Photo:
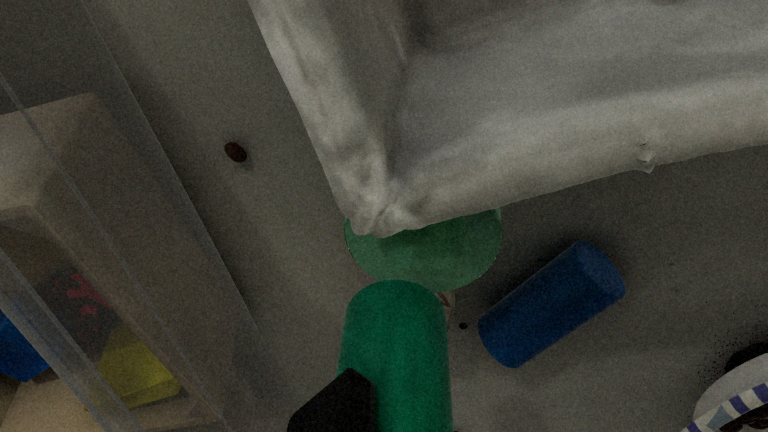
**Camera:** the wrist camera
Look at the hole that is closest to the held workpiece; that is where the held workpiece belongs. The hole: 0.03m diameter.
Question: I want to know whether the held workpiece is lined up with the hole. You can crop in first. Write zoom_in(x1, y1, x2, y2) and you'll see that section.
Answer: zoom_in(100, 12, 520, 432)
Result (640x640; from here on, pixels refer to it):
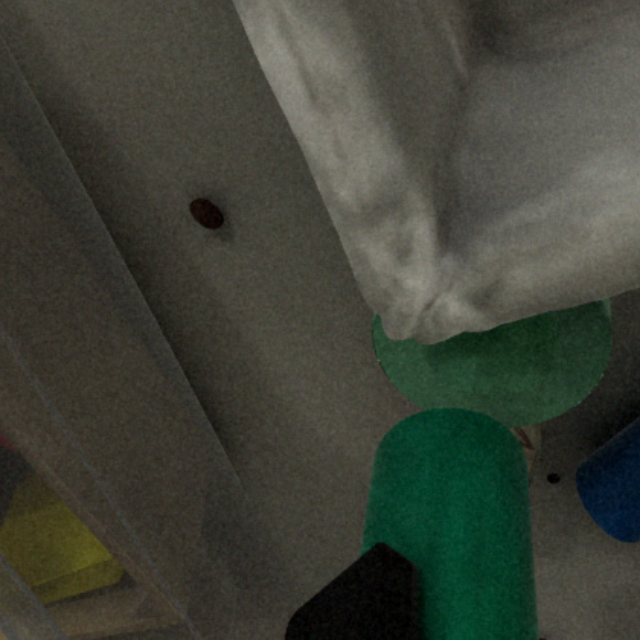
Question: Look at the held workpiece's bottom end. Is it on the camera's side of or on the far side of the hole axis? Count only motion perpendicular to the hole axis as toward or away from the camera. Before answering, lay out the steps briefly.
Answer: Leading end at (450, 467), hole at (490, 344)
Gap along the axis ≈ 34.4 mm
Pushed straight in, it lands at (465, 350)
Its miss has a component of 8.9 px away from the camera
Scale that way ≈ 3.57 px/mm
Offset = 8.9 / 3.57 = 2.5 mm
Answer: far side
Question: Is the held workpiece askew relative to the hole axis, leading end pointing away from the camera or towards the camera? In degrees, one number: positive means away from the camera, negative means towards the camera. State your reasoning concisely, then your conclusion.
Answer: If it were straight, the held workpiece would be seen about 47° from end-on
It's seen about 40° from end-on
Its back end leans 47 - 40 = 7° towards the camera, so its leading end points away from the camera
Answer: +7
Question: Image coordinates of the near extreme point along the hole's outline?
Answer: (497, 287)
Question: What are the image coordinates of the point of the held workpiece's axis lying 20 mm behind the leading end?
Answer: (447, 545)
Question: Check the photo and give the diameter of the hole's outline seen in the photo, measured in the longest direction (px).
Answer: 140
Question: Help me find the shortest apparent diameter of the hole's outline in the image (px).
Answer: 107
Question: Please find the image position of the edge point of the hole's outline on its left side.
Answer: (420, 335)
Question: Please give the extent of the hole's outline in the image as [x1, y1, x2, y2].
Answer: [421, 287, 560, 395]
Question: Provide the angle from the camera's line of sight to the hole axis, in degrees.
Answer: 40
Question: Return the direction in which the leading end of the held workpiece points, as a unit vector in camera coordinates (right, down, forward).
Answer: [0.04, -0.51, 0.86]
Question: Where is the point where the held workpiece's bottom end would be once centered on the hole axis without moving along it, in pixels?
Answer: (478, 462)
